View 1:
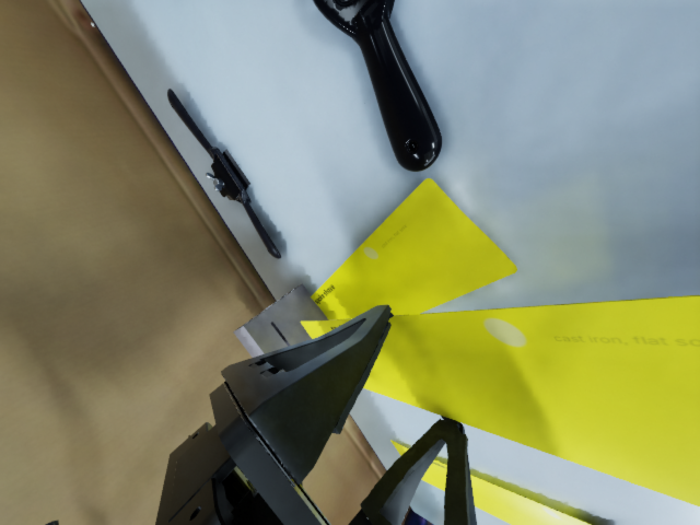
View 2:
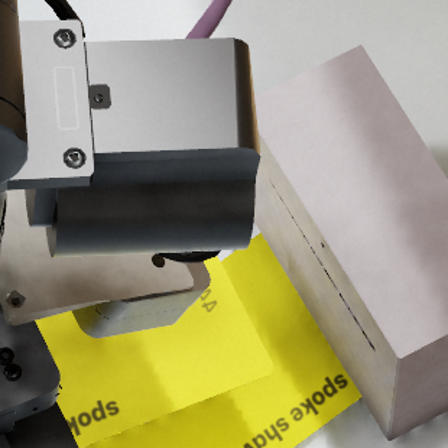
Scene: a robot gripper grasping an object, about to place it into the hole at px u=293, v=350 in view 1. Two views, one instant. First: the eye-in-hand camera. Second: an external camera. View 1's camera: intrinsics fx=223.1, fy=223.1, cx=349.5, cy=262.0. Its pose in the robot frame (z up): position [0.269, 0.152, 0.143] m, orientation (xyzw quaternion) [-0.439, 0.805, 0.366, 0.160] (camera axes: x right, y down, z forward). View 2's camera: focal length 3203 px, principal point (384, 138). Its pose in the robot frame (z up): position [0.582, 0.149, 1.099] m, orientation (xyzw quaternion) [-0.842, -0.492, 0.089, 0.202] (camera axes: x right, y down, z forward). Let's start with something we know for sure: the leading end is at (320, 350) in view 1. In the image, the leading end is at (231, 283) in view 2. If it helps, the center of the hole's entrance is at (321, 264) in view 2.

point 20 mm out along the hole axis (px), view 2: (272, 289)

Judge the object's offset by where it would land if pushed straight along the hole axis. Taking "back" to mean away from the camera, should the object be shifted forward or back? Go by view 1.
forward

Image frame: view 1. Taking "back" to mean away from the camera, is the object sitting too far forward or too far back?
too far back

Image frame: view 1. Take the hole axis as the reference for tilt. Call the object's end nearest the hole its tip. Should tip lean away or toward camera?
toward

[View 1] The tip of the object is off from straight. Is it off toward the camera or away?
away
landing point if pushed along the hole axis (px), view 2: (302, 247)
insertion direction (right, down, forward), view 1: [-0.59, 0.35, 0.73]

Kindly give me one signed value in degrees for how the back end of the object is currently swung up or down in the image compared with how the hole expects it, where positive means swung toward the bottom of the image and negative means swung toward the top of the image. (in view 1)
+7°

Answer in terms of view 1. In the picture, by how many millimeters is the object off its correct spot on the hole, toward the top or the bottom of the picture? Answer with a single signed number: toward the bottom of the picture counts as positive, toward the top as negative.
+4.1 mm

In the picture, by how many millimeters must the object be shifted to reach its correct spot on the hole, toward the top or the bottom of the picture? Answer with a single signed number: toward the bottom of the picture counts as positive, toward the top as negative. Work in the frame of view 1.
-4.1 mm
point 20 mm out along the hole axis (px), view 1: (301, 349)
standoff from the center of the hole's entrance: 29.0 mm
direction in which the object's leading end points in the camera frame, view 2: [0.88, -0.33, 0.34]
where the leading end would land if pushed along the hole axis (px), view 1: (307, 352)
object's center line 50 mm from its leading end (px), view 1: (346, 355)
